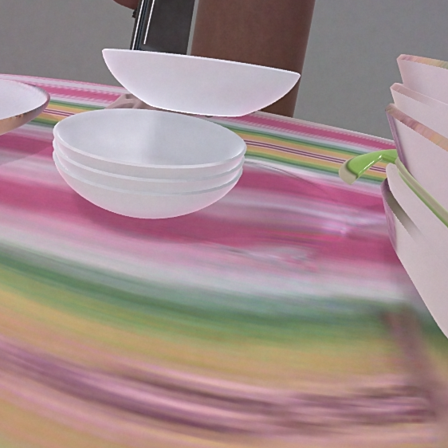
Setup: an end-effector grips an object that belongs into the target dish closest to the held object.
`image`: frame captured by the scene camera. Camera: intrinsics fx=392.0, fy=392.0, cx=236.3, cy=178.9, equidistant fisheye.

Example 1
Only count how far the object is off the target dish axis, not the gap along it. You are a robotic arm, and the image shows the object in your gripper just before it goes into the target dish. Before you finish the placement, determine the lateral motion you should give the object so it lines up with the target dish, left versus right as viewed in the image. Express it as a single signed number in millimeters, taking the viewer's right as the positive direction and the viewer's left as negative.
-16.7 mm
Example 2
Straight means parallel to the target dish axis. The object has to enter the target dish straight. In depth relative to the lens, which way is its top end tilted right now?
Away from the lens
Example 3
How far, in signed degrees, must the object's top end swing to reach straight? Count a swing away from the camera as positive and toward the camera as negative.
-5°
